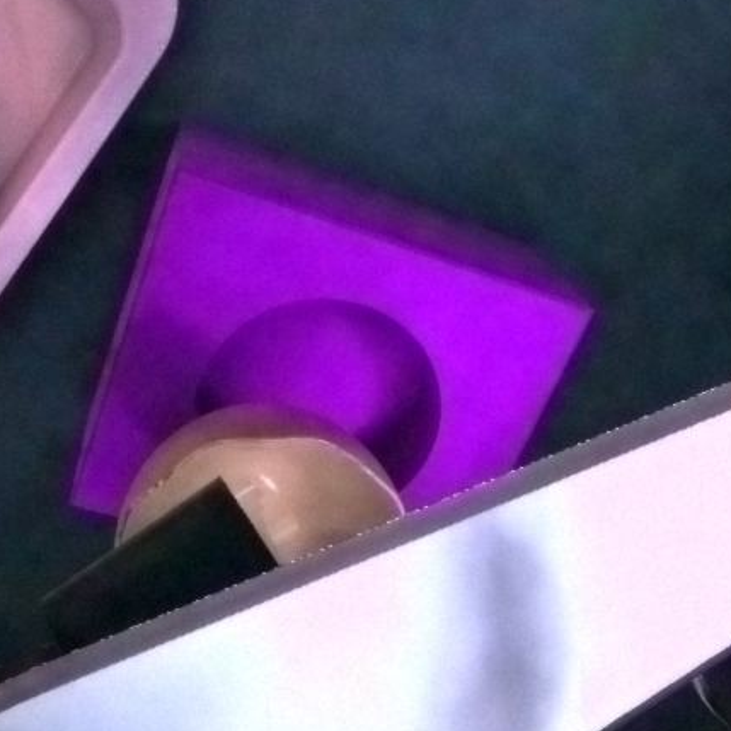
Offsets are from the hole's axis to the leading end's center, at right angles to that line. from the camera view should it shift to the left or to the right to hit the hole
to the right
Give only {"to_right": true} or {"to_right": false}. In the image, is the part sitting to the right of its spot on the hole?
{"to_right": false}
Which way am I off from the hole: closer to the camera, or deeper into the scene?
Deeper into the scene.
